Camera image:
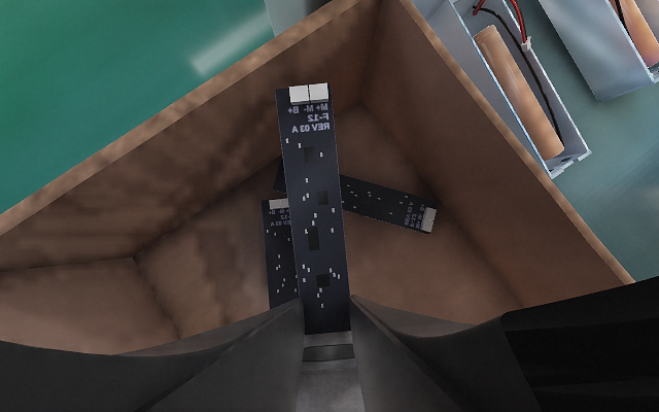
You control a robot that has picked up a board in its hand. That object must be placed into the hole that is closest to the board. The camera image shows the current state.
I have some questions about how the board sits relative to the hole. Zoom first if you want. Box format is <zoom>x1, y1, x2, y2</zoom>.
<zoom>210, 112, 510, 412</zoom>
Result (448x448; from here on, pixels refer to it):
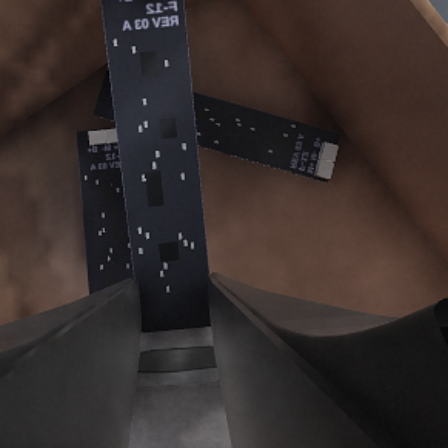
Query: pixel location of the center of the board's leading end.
(177, 328)
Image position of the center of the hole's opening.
(181, 359)
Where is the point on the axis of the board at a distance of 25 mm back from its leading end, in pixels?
(168, 239)
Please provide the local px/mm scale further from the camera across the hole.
3.2
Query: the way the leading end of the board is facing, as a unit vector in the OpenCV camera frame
[0.10, 0.99, 0.13]
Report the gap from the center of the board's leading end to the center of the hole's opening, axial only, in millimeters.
2 mm
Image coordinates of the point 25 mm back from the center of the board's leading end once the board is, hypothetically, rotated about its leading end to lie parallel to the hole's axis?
(170, 243)
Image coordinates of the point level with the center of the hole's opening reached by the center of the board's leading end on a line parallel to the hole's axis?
(177, 334)
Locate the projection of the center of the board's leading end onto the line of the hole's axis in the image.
(180, 353)
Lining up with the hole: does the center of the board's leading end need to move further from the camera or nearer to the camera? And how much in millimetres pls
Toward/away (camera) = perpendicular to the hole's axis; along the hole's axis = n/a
Nearer, 9 mm
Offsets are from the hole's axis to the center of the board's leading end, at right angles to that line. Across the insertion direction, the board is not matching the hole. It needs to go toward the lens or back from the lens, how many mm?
Toward the lens, 9 mm.
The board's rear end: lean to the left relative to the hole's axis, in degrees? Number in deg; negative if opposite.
+1
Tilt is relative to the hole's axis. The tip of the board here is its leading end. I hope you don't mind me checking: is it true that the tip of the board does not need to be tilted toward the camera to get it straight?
Yes
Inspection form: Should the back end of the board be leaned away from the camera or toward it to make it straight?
The back end should be leaned 5° toward the camera.
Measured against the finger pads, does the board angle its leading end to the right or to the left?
Right
